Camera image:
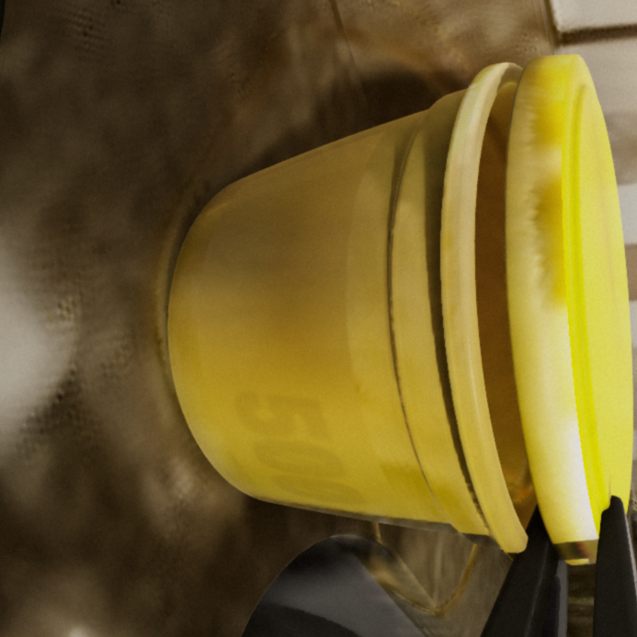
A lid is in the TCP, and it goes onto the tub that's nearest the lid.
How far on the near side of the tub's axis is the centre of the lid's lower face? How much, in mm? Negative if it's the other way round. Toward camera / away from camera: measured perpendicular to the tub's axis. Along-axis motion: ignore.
-5.3
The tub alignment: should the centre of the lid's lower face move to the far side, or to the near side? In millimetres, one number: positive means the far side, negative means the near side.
-5.3
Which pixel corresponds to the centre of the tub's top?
[551, 314]
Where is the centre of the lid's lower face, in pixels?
[571, 309]
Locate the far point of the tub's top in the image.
[586, 311]
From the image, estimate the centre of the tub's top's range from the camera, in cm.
14.0 cm
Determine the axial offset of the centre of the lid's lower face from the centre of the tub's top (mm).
4.0 mm
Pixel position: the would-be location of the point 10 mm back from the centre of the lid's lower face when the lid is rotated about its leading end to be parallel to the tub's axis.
[614, 306]
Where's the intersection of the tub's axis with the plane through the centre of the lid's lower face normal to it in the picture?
[568, 312]
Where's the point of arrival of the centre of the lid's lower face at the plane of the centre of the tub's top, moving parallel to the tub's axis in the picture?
[555, 310]
